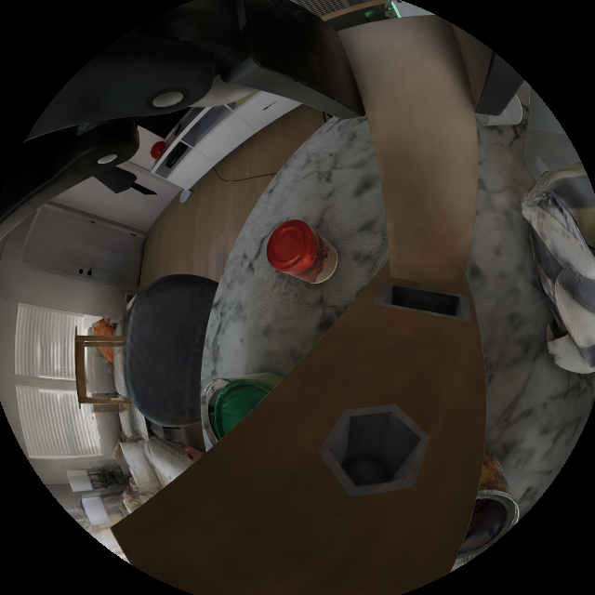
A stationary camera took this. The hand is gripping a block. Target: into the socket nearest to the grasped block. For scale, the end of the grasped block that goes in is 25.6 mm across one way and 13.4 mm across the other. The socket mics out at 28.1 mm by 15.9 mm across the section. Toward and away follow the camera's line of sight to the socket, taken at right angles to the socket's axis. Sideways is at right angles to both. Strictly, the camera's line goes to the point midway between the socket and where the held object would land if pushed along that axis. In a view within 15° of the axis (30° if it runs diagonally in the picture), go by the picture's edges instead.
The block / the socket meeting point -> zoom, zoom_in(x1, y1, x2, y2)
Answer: zoom_in(240, 80, 560, 400)
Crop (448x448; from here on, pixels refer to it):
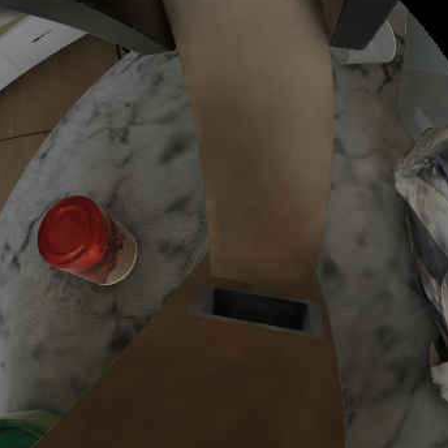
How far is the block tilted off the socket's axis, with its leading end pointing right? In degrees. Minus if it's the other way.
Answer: 0
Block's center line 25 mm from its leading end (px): (267, 174)
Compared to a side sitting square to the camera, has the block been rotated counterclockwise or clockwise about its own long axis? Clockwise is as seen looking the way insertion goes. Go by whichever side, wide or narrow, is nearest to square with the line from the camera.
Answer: Clockwise
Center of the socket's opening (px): (258, 308)
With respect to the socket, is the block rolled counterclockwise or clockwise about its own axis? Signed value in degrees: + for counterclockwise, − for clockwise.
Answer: -2
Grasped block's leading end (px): (263, 267)
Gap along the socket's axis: 10.0 mm
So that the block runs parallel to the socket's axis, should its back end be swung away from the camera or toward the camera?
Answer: Away
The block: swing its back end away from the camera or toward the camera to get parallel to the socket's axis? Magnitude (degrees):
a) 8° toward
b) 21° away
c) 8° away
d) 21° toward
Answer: b
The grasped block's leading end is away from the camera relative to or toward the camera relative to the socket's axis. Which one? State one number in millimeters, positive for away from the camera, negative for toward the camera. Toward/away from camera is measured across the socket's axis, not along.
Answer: 2.7
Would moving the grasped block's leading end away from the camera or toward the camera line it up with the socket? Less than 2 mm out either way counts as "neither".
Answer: Toward
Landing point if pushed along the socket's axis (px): (259, 303)
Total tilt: 21°
